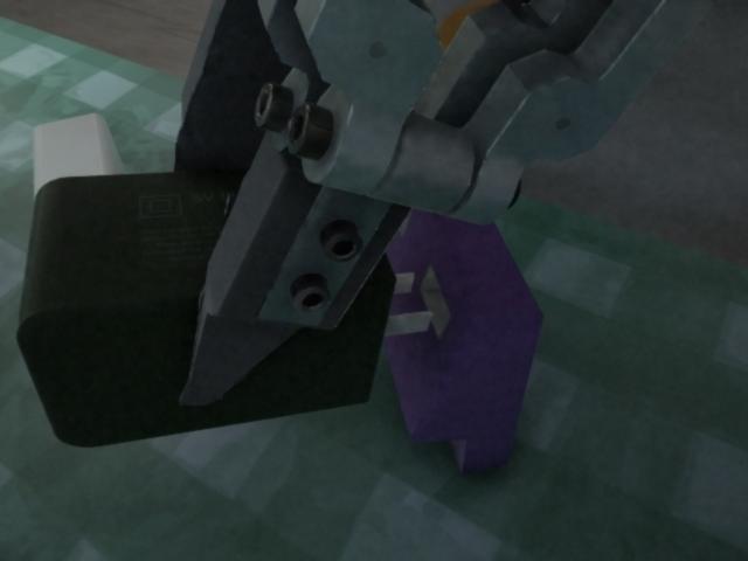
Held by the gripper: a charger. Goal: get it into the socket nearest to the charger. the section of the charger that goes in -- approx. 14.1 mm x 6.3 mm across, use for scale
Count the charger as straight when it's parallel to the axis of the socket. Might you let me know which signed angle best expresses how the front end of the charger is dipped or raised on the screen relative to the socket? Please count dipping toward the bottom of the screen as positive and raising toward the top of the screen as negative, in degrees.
-8°
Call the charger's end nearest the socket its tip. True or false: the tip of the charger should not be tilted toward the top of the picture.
True
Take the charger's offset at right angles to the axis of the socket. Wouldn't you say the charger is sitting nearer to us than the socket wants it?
Yes
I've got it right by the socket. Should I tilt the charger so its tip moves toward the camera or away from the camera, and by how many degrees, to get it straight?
Tip away from the camera, 2°
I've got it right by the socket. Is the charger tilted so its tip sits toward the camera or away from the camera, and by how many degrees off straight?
Tip toward the camera, 2°
